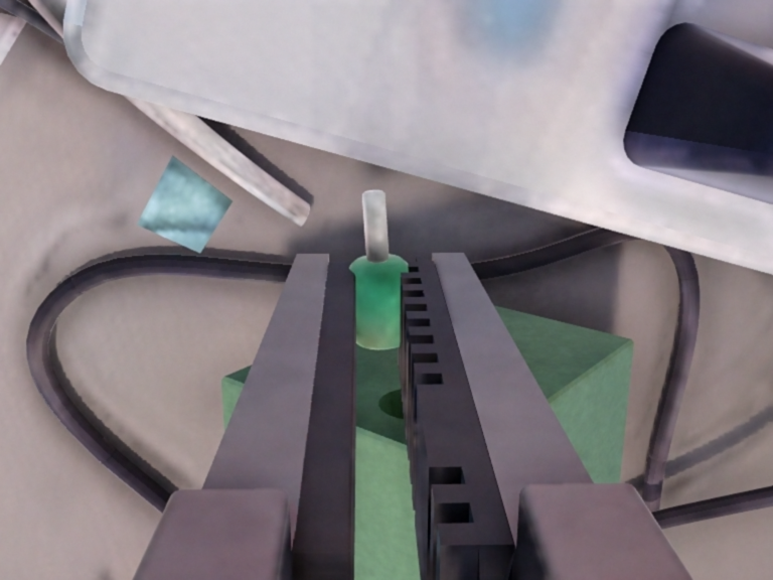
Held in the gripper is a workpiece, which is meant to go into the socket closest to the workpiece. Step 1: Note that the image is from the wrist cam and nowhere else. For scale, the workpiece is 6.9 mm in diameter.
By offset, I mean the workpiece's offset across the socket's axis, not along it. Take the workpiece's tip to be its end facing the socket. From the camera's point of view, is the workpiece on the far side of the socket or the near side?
The near side
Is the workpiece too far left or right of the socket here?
left
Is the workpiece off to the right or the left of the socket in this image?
The left
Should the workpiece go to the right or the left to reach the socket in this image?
The right
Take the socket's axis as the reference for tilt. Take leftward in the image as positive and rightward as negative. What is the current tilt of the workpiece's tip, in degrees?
-4°
